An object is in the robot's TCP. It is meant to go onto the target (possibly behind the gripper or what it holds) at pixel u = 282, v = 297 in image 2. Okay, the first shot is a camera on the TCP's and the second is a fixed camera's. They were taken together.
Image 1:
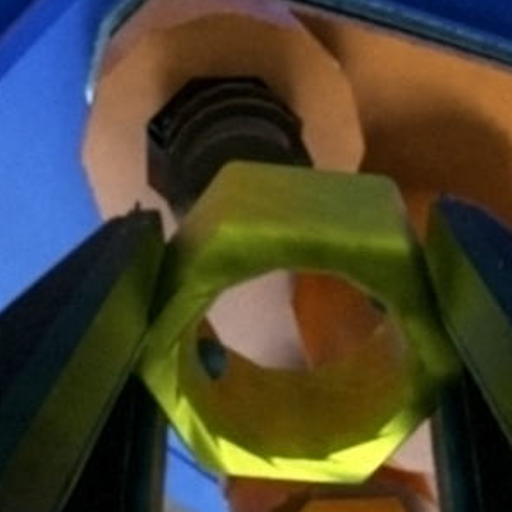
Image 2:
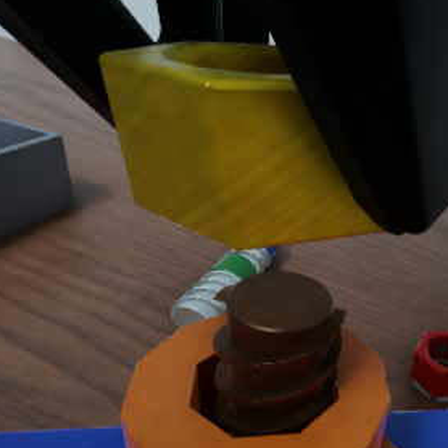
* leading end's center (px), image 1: (295, 288)
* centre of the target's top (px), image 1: (241, 189)
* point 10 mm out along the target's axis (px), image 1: (249, 221)
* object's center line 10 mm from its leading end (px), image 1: (296, 337)
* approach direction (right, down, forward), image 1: [-0.21, -0.39, 0.90]
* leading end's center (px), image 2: (291, 195)
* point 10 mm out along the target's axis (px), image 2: (285, 243)
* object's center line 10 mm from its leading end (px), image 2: (284, 114)
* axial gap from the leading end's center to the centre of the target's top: 20.4 mm
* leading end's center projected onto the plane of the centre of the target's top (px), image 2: (283, 319)
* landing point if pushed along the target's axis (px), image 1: (271, 214)

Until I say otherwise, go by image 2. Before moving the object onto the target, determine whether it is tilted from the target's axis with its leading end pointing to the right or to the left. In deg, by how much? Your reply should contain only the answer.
7.4 degrees right

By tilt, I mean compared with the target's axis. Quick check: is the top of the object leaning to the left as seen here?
Yes.

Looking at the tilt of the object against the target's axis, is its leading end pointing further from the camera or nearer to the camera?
nearer

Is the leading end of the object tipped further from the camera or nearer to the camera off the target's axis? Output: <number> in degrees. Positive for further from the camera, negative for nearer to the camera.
-4.7

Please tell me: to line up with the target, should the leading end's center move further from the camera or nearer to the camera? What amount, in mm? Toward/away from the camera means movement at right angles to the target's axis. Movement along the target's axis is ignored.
5.5 mm further

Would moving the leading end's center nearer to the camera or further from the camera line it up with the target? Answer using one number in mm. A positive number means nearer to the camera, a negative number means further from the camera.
-5.5

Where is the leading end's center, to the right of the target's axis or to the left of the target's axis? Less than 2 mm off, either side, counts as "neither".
neither

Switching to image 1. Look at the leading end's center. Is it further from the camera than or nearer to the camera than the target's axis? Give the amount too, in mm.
4.7 mm further

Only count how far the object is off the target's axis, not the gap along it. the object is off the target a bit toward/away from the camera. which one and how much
away, 4.7 mm
